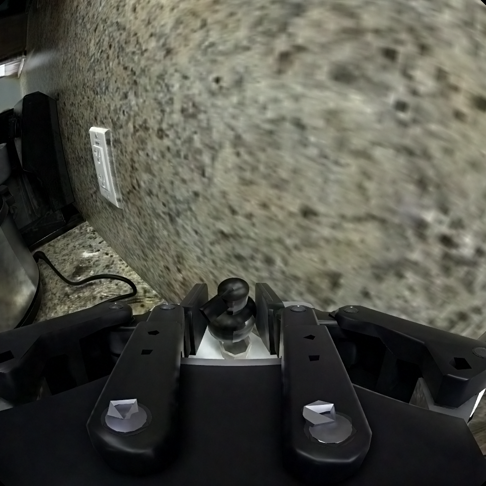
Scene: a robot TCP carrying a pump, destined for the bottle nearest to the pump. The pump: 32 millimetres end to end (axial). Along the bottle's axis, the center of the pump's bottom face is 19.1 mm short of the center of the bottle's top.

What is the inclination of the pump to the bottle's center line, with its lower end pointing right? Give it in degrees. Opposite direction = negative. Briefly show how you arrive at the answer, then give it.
Lower end at (231, 323)
30 mm back along its center line: (233, 289)
If it were straight, that would be at (234, 288)
The difference has a component of 1.2 px left
At about 2.27 px/mm, that's 1.2 / 2.27 = 0.5 mm
Its top leans asin(0.5 / 30) = 1° that way, so its lower end points right
Answer: 1
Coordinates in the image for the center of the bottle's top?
(235, 342)
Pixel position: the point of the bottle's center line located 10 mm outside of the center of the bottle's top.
(236, 334)
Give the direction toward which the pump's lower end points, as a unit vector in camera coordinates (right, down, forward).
[-0.07, 0.77, 0.64]
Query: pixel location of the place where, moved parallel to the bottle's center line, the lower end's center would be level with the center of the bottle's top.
(229, 339)
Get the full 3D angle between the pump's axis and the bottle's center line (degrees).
1
